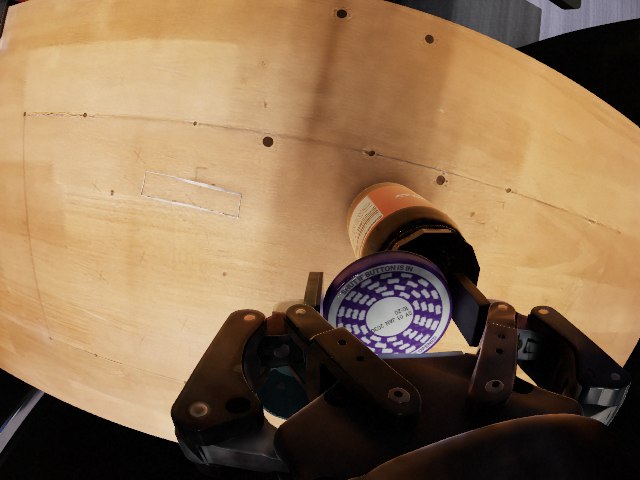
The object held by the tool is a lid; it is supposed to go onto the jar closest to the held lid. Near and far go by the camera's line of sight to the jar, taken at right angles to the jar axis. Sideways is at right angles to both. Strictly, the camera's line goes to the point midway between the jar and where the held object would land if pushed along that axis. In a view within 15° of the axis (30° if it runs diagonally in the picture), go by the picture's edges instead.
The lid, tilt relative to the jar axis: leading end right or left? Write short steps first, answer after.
Leading end at (387,309)
10 mm back along its center line: (390,320)
If it were straight, that would be at (391,319)
The difference has a component of 1.2 px left
At about 2.04 px/mm, that's 1.2 / 2.04 = 0.6 mm
Its back end leans asin(0.6 / 10) = 3° that way, so its leading end points right
So: Right
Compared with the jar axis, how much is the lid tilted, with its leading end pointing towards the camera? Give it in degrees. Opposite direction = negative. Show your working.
Leading end at (387,309)
10 mm back along its center line: (390,320)
If it were straight, that would be at (391,319)
The difference has a component of 0.4 px away from the camera
At about 1.65 px/mm, that's 0.4 / 1.65 = 0.2 mm
Its back end leans asin(0.2 / 10) = 1° that way, so its leading end points towards the camera
So: 1
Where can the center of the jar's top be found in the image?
(432,283)
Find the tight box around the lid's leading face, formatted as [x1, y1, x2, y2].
[322, 250, 449, 357]
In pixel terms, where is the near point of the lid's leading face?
(356,259)
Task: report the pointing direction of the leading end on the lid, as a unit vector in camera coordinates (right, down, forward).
[0.02, -0.37, 0.93]
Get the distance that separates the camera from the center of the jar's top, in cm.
18.5 cm
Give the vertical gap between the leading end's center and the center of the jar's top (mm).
12.6 mm
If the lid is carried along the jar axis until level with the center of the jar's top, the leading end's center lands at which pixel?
(383,297)
